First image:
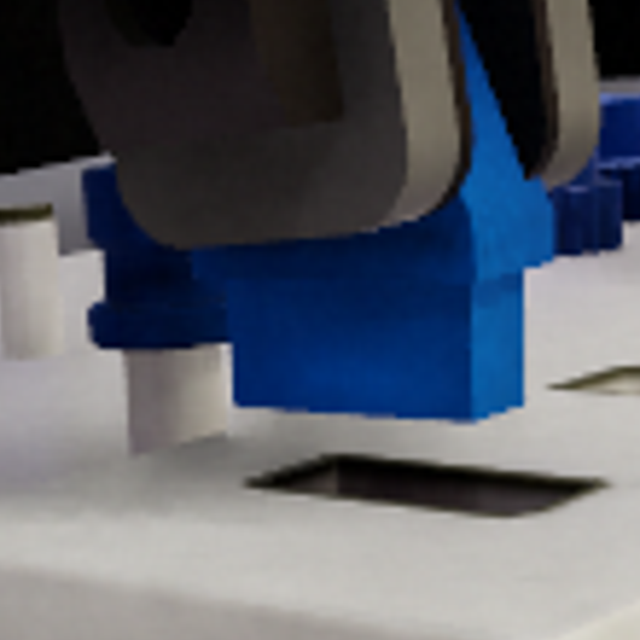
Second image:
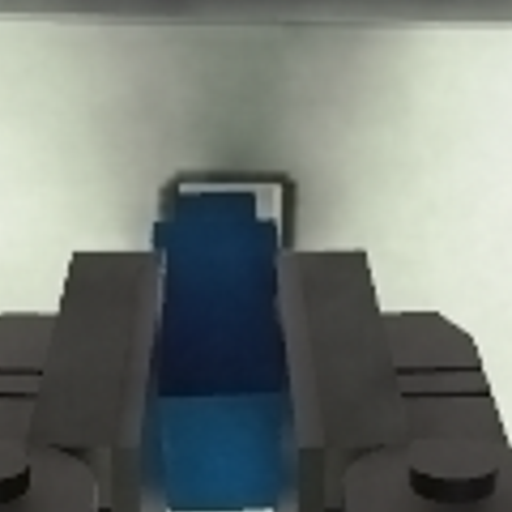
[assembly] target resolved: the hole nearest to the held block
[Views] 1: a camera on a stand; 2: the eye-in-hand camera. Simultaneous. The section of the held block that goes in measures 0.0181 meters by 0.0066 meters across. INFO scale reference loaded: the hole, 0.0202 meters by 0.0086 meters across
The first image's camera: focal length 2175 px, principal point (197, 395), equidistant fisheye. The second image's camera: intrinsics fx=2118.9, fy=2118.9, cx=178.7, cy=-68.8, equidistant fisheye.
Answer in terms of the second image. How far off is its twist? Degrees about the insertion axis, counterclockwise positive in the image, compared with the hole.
+6
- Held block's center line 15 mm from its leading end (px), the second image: (225, 379)
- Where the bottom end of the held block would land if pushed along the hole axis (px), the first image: (381, 481)
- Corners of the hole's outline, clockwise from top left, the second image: (177, 183), (282, 184), (274, 402), (174, 401)
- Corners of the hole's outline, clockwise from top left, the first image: (253, 483), (336, 456), (594, 483), (517, 514)
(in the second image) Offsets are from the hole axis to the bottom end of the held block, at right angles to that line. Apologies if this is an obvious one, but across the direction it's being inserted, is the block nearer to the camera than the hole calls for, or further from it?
nearer
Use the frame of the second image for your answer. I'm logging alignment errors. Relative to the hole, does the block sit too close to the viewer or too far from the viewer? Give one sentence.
It sits too close to the viewer.
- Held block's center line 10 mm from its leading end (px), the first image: (369, 248)
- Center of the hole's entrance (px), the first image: (420, 483)
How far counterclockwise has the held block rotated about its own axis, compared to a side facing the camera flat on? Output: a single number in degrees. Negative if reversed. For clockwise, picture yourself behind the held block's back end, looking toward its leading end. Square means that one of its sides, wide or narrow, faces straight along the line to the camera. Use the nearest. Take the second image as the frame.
3
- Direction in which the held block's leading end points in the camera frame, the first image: [0.06, 0.98, 0.18]
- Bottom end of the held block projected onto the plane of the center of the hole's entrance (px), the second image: (222, 266)
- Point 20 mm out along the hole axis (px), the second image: (230, 411)
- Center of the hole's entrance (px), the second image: (227, 295)
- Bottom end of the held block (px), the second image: (223, 291)
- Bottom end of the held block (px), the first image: (377, 406)
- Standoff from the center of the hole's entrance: 0.005 m
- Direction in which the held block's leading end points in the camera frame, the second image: [0.01, -0.28, 0.96]
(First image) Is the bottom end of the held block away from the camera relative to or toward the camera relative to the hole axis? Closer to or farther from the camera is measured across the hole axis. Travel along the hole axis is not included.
Away
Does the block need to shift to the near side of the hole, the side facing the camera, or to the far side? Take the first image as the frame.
near
